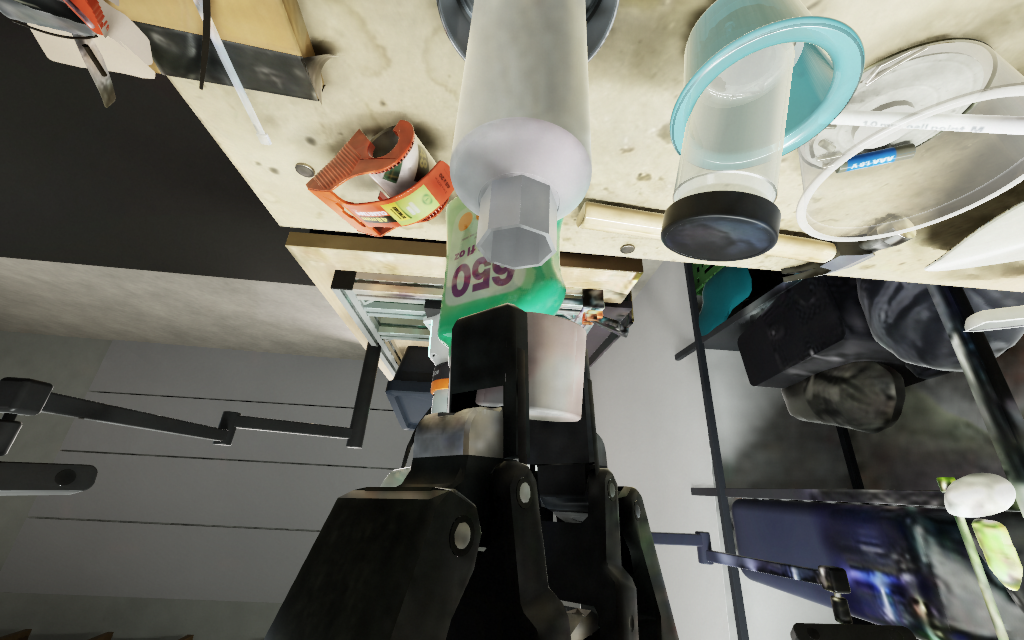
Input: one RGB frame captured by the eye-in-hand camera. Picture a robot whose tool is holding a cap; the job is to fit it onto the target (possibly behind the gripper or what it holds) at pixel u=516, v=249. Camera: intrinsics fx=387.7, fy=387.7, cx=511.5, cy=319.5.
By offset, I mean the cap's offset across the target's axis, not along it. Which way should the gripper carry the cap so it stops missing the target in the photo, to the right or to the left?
It should carry it to the left.
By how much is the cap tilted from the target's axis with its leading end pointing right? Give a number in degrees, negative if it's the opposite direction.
4.0
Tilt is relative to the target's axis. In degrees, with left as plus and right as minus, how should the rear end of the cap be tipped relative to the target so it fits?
-4.0°
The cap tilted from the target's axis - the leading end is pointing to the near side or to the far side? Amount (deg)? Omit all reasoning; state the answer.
near side, 5.2°
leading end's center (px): [532, 329]
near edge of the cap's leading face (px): [534, 311]
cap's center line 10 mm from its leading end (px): [529, 361]
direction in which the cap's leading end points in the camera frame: [0.12, -0.94, 0.31]
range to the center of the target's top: 13.2 cm
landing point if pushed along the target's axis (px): [535, 249]
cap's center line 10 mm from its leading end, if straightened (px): [531, 360]
